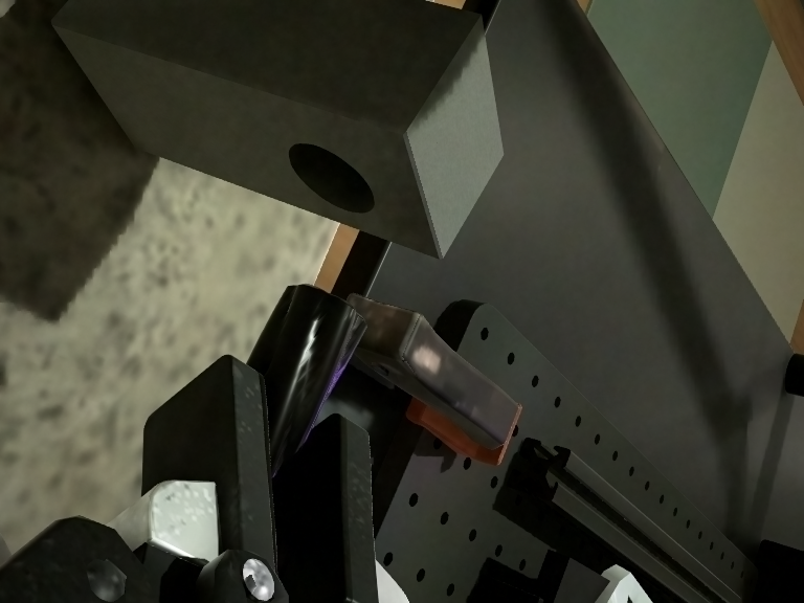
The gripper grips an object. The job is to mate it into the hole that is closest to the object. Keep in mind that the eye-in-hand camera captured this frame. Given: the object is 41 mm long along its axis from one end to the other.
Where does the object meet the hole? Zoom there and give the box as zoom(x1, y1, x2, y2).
zoom(160, 50, 570, 460)
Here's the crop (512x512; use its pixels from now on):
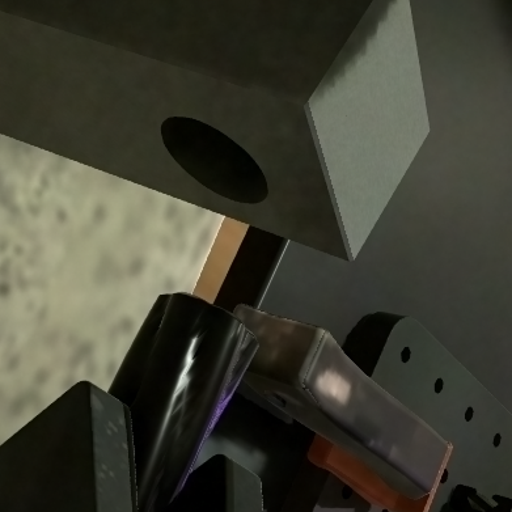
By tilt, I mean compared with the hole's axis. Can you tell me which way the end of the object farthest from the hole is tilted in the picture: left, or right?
Right
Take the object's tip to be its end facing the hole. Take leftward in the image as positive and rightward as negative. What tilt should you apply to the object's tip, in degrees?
-4°
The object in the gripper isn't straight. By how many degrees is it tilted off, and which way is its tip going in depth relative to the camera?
3°, tip toward the camera
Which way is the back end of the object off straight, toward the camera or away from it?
Away from the camera, by 3°.
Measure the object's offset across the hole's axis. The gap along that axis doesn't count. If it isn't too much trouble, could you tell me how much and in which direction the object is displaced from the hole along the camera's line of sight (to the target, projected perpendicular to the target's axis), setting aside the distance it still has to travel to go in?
2 mm away from the camera
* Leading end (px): (211, 316)
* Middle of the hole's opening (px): (214, 161)
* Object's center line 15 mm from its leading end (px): (161, 410)
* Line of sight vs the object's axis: 75 degrees
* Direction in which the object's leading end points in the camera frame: [0.43, -0.85, 0.30]
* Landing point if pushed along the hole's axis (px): (278, 210)
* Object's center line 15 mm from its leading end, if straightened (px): (155, 405)
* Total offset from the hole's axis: 12 mm
